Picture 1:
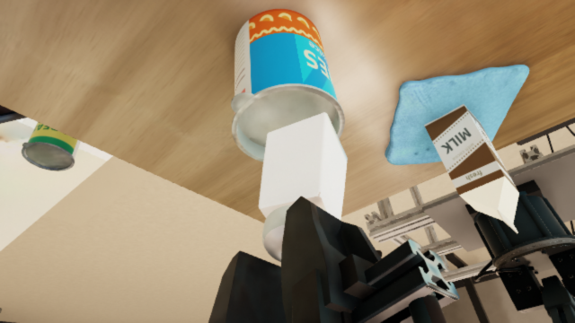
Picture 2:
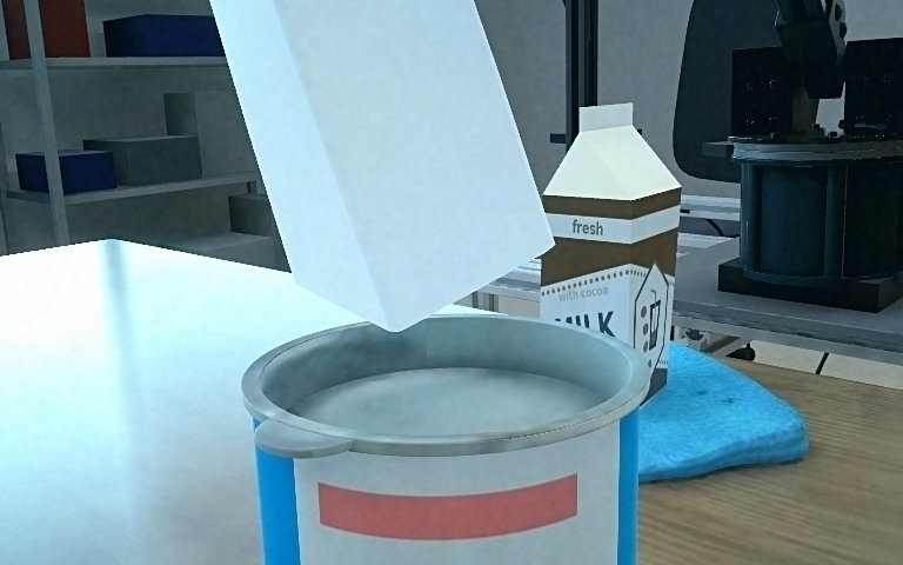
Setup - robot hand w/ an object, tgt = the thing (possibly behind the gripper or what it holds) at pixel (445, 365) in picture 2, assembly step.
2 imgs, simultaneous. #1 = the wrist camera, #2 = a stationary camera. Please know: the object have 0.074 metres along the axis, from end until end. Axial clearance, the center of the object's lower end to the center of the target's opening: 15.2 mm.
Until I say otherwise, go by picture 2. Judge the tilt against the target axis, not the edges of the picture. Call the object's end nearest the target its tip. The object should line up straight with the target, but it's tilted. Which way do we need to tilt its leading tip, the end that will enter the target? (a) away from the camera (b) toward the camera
b
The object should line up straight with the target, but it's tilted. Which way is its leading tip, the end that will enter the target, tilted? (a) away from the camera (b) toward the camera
a
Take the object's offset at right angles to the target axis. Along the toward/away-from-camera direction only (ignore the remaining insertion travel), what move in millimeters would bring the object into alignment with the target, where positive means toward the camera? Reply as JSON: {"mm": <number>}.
{"mm": 8}
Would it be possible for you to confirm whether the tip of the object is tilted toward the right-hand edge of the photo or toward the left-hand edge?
It is tilted toward the right-hand edge.
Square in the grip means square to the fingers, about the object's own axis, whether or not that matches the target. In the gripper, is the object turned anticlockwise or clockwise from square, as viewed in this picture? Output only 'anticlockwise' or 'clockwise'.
clockwise
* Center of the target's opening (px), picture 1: (288, 130)
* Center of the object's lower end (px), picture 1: (306, 145)
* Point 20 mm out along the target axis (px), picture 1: (292, 156)
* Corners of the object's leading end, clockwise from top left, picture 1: (263, 132), (328, 110), (347, 158), (287, 175)
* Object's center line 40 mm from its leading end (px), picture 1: (301, 193)
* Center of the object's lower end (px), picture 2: (418, 267)
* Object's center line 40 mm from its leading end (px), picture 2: (344, 38)
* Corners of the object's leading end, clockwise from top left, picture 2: (292, 284), (436, 210), (559, 247), (394, 343)
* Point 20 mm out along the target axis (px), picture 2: (441, 247)
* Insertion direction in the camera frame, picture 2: [0.03, 0.97, 0.22]
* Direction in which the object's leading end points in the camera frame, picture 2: [0.27, 0.87, 0.43]
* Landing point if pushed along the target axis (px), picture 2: (421, 351)
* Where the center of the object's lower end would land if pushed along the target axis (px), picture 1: (303, 125)
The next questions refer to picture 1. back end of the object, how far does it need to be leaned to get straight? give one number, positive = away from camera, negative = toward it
+17°
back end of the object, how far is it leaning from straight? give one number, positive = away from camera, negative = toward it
-17°
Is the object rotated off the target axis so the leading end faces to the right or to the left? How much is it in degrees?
Right, 9°
